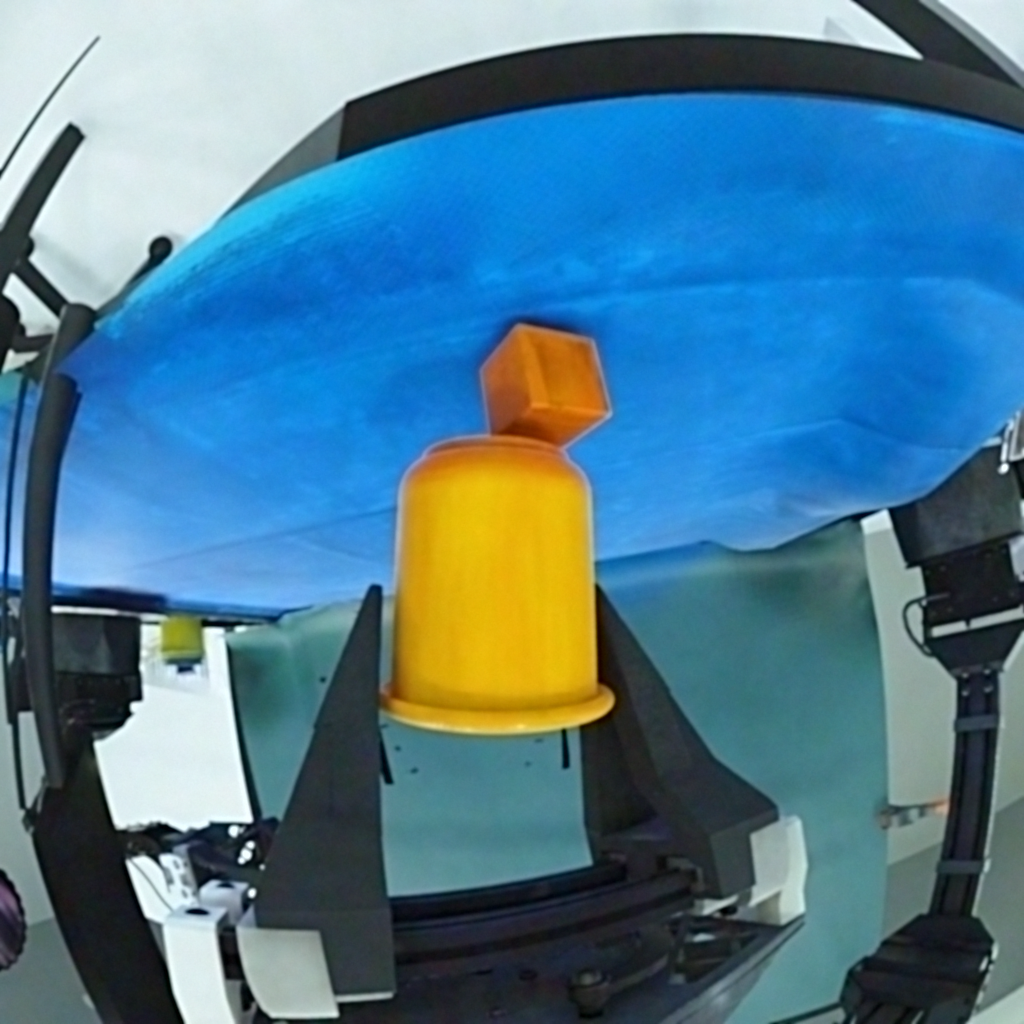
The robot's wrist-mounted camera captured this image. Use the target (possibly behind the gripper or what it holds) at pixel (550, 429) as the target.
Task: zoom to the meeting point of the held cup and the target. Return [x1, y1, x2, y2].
[180, 310, 640, 770]
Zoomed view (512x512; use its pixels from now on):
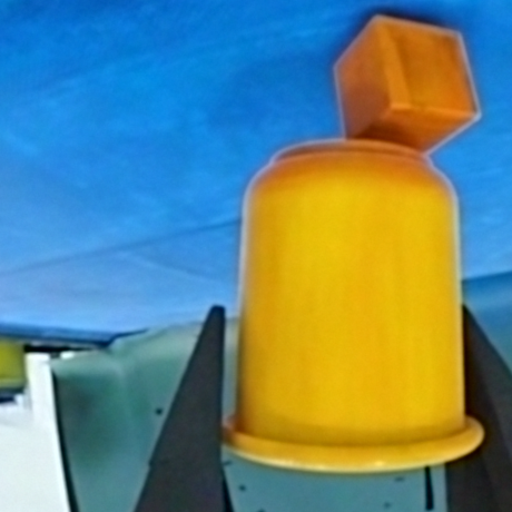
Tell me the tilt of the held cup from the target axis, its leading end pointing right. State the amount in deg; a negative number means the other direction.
9
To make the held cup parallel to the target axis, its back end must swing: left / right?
Right
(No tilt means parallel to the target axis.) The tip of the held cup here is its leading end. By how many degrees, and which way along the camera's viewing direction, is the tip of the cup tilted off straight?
3° toward the camera
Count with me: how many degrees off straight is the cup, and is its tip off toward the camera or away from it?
3 degrees, toward the camera.
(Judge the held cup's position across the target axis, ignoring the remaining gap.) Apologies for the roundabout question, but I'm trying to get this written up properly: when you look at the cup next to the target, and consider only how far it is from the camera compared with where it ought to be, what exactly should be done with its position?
Move it farther from the camera
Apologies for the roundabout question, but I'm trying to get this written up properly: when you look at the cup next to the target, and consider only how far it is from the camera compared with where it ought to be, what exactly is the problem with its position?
It's too close to the camera
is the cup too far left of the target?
yes
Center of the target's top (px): (411, 133)
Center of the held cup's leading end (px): (351, 165)
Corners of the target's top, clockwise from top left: (343, 150), (391, 105), (482, 116), (427, 155)
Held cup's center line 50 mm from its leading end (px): (349, 379)
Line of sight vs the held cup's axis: 74°
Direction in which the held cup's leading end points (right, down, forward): [0.01, -0.98, 0.17]
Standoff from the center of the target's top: 7.0 mm
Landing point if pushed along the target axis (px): (347, 138)
